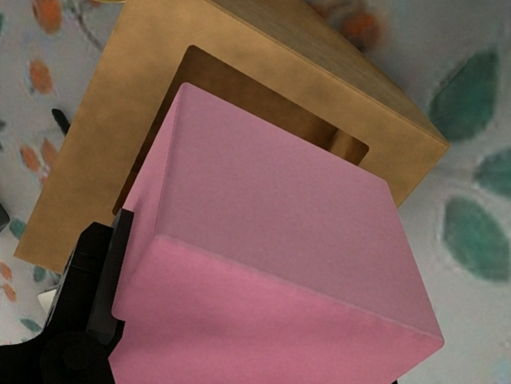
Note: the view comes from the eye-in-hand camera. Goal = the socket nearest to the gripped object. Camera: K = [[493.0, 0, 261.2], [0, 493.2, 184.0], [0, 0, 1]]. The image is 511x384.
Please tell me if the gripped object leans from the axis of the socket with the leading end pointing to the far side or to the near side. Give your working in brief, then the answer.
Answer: If it were straight, the gripped object would be seen about 33° from end-on
It's seen about 43° from end-on
Its rear end leans 43 - 33 = 10° to the far side, so its leading end points to the near side
So: Near side

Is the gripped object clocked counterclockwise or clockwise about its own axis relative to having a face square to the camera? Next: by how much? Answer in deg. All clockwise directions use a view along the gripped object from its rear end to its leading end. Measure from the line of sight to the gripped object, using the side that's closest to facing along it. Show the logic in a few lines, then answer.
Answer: Across its leading end, its midline runs from (136, 167) to (328, 245)
Square to the camera, that would run from (129, 208) to (348, 210)
So it's rolled about 29° clockwise
So: Clockwise, 29°

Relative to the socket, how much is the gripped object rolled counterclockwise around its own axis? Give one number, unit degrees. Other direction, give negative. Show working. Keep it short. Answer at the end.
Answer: Across its leading end, its midline runs from (136, 167) to (328, 245)
Matched to the socket, that would run from (137, 166) to (327, 245)
So it's rolled about 1° counterclockwise
So: 1

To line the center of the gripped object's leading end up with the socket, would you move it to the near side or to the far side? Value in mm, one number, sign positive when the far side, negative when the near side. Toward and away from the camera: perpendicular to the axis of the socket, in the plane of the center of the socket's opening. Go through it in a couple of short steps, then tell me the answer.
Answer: Leading end at (239, 209), socket at (236, 180)
Gap along the axis ≈ 20.2 mm
Pushed straight in, it lands at (239, 179)
Its miss has a component of 0.8 px to the near side
Scale that way ≈ 2.38 px/mm
Offset = 0.8 / 2.38 = 0.3 mm
So: 0.3
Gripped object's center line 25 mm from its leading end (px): (239, 268)
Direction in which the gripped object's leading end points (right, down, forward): [-0.03, -0.65, 0.76]
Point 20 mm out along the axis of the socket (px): (236, 209)
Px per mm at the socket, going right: 2.7
